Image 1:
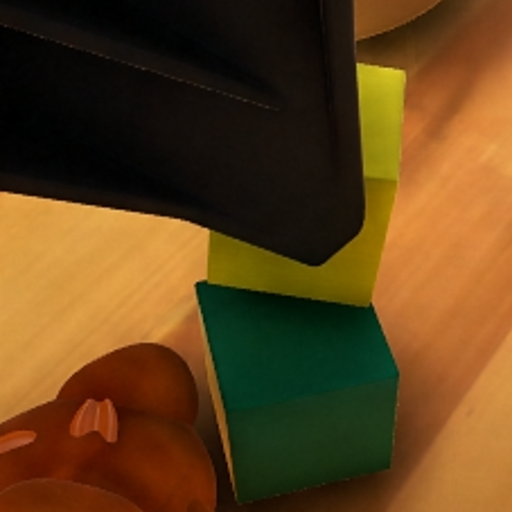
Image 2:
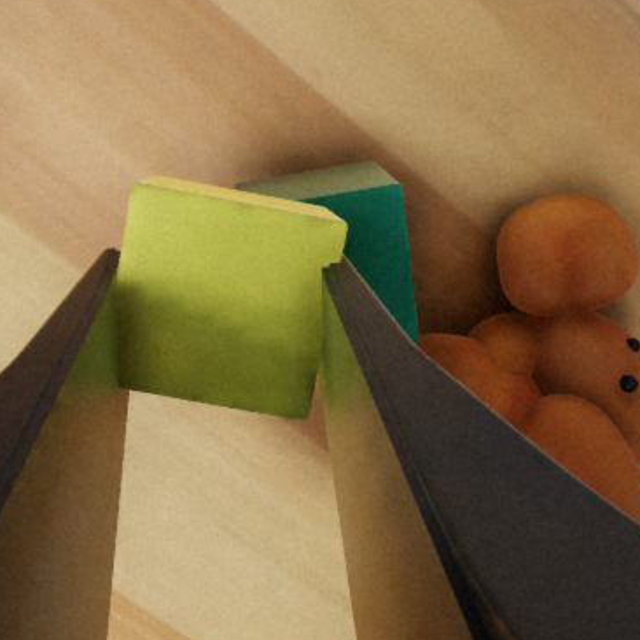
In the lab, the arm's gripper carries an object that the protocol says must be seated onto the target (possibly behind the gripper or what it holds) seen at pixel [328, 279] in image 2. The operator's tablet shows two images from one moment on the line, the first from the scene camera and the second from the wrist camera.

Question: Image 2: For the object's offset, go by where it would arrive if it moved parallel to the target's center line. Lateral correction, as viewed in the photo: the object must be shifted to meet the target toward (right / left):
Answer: Right
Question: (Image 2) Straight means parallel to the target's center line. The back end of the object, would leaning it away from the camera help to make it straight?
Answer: Yes
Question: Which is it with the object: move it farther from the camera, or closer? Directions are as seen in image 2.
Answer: Move it farther from the camera, 5 mm.
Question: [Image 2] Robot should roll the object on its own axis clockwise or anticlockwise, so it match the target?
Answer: anticlockwise
